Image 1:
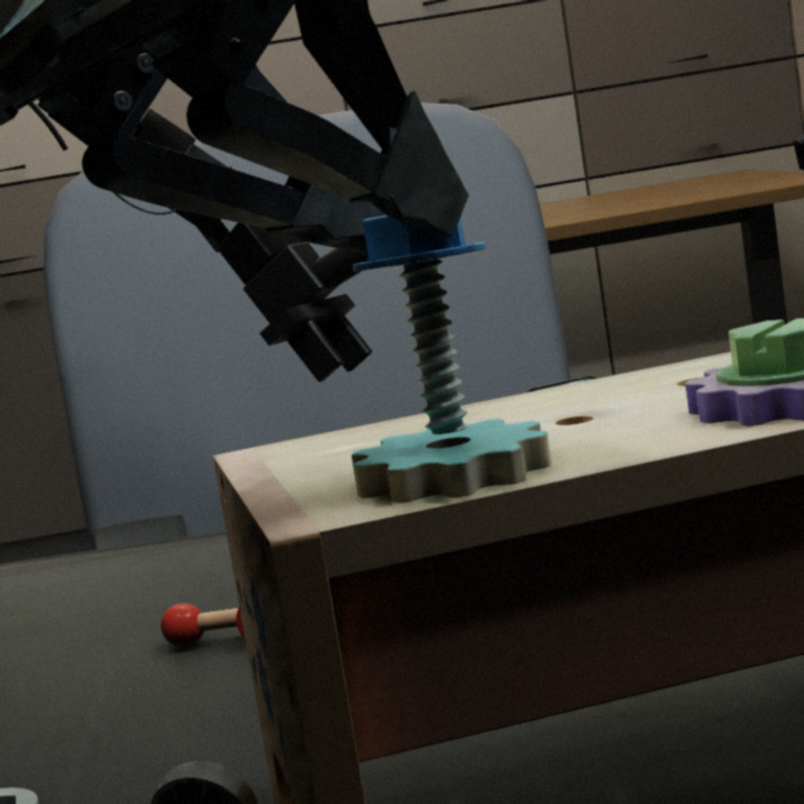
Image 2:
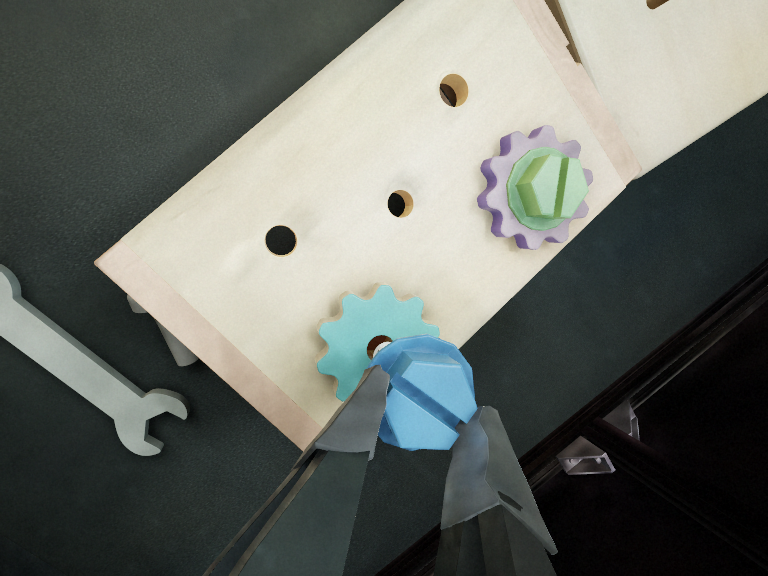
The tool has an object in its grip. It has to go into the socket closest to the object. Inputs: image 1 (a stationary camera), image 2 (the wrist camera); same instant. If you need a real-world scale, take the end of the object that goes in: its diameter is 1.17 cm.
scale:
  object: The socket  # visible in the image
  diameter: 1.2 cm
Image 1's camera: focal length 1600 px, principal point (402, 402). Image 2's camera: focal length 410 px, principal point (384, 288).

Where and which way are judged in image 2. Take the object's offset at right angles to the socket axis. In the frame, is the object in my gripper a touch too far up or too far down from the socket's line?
down
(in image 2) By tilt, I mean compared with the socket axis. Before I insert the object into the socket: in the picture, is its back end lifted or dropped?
Lifted
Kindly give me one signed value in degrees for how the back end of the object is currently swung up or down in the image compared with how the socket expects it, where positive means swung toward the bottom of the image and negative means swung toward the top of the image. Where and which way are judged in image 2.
-4°
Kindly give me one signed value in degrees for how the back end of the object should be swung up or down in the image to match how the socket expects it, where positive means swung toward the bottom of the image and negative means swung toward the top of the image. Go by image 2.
+4°
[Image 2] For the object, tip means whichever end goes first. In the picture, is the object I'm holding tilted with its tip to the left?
No
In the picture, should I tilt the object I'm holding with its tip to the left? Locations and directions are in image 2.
Yes
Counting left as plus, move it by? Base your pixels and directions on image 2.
1.4 mm
